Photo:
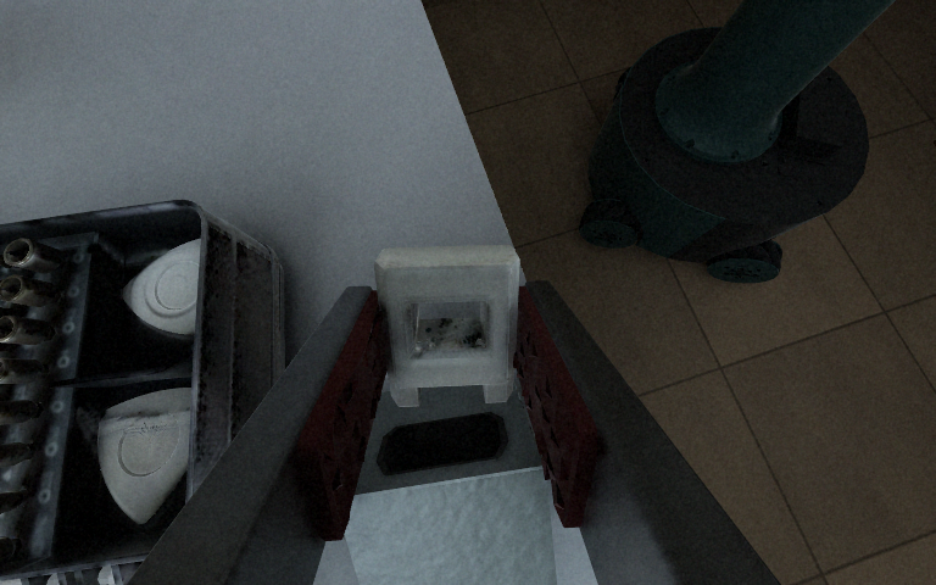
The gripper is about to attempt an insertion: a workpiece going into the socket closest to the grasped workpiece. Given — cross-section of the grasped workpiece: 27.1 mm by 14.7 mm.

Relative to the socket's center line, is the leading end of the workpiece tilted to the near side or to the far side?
Far side

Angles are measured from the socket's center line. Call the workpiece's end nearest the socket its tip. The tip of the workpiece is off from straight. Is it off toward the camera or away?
away

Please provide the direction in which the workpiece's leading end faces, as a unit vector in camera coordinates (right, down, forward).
[0.02, 0.92, 0.39]

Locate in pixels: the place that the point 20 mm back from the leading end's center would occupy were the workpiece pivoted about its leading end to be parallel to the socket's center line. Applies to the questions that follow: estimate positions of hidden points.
[438, 310]

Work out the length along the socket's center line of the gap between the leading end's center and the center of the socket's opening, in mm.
13.4

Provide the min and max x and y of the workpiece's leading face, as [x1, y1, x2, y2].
[391, 375, 513, 412]

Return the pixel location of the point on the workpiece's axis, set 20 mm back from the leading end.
[449, 314]

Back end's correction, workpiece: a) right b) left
b

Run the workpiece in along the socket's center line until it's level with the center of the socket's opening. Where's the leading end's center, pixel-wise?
[461, 442]

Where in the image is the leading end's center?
[452, 392]

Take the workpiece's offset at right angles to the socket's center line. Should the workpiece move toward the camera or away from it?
away

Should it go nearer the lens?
No

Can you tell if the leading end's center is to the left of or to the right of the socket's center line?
Right

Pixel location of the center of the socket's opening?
[442, 440]
